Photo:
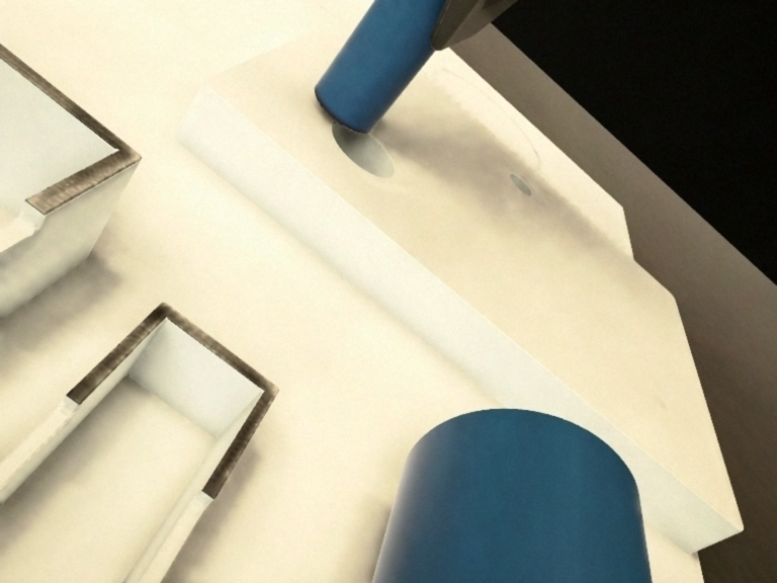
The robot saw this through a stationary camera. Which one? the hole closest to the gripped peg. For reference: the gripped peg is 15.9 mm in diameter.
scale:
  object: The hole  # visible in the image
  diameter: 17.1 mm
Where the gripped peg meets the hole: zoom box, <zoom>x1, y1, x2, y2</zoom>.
<zoom>220, 20, 460, 260</zoom>
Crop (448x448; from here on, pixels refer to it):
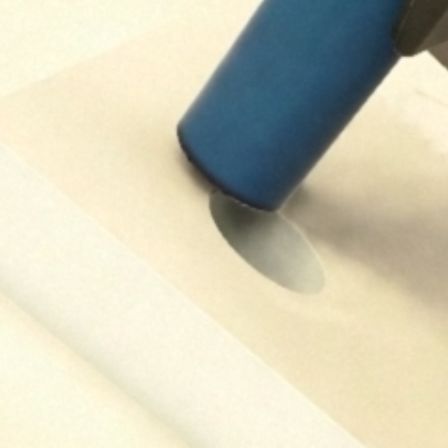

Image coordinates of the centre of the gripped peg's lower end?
(229, 166)

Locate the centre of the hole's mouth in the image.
(269, 240)

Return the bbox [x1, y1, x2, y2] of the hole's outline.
[210, 189, 326, 293]

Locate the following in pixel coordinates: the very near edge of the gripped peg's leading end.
(211, 187)

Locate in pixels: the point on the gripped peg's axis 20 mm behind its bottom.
(329, 32)

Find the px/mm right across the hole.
8.4

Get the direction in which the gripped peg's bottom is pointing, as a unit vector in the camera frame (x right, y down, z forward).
[-0.60, 0.59, 0.54]

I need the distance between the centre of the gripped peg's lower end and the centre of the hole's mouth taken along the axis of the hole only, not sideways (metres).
0.0022 m

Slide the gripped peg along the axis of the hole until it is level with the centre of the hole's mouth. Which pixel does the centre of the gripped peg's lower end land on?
(219, 180)

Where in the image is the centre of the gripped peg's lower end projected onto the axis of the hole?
(280, 227)

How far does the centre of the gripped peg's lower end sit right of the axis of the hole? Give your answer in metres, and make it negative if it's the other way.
-0.0091

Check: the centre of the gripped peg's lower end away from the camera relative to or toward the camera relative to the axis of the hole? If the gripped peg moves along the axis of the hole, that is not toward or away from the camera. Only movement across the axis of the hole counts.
Away
